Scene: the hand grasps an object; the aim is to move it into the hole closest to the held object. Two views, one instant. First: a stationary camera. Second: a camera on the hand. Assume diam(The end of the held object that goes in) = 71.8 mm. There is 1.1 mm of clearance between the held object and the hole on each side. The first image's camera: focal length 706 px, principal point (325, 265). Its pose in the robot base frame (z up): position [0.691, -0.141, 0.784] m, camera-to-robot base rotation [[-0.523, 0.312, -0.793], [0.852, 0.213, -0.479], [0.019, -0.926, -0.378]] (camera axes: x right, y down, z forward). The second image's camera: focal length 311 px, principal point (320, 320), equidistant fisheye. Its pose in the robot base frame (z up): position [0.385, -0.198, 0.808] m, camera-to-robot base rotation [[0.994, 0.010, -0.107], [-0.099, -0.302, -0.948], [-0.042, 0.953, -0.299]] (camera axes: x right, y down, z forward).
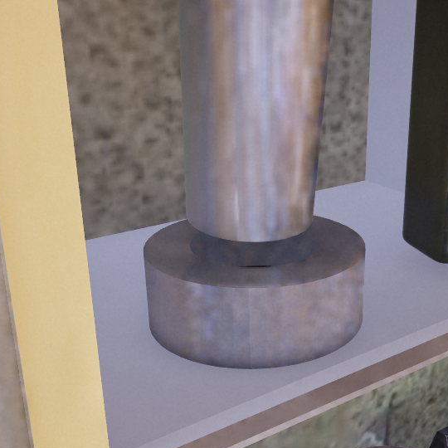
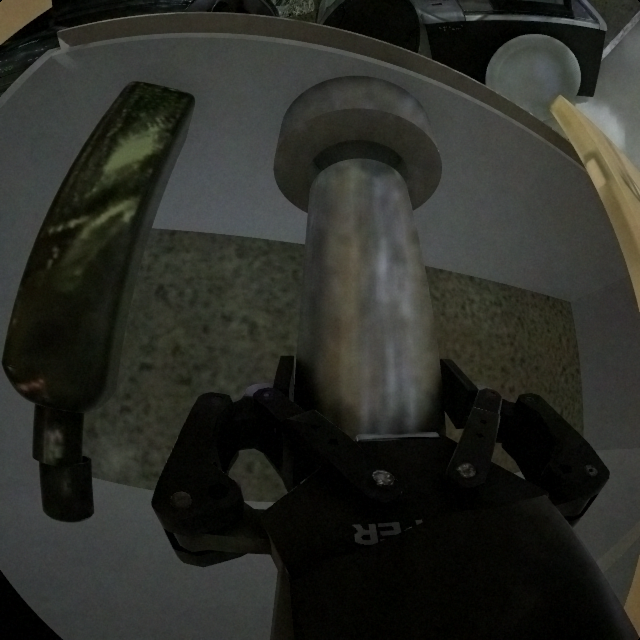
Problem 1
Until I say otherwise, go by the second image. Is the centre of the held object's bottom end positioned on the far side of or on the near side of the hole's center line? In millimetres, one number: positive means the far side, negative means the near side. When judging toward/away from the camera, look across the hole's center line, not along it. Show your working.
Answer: The second image: leading end at (358, 195), hole at (358, 177)
The first image: leading end at (250, 216), hole at (255, 242)
Let g be the gap along the axis, d the offset away from the second image's camera, and s the offset to the right in the second image
s ≈ -0.1 mm
In the second image it looks 13.2 mm out along the axis: 0.72 g + 0.69 d = 13.2
In the first image it looks -3.0 mm across the axis (right is positive): -0.81 d - 0.58 s = -3.0
Solving: g = 14.7 mm, d = 3.8 mm
Answer: 3.8
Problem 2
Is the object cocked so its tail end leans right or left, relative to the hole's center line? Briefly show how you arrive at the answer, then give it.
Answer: Leading end at (358, 195)
50 mm back along its center line: (362, 251)
If it were straight, that would be at (360, 254)
The difference has a component of 2.6 px right
At about 1.57 px/mm, that's 2.6 / 1.57 = 1.7 mm
Its tail end leans asin(1.7 / 50) = 2° that way, so its leading end points left
Answer: Right
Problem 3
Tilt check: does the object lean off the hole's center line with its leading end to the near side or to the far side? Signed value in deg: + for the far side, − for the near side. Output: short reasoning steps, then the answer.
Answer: If it were straight, the object would be seen about 50° from end-on
It's seen about 45° from end-on
Its tail end leans 50 - 45 = 5° to the near side, so its leading end points to the far side
Answer: 5
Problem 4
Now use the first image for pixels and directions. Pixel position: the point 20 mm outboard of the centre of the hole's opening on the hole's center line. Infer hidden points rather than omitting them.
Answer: (255, 208)
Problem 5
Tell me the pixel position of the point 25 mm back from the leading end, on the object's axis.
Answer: (251, 174)
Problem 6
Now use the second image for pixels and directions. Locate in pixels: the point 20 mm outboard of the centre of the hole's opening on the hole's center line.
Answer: (358, 197)
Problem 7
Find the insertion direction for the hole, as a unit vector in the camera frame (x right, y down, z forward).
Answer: [0.04, -0.95, 0.30]
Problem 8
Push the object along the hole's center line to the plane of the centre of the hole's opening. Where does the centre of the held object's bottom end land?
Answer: (358, 180)
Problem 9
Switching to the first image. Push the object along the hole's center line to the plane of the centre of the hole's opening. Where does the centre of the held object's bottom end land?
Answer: (250, 241)
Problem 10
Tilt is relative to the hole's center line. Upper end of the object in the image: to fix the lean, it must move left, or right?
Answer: left
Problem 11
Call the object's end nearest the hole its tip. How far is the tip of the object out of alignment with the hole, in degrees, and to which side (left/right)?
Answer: 3 degrees, left
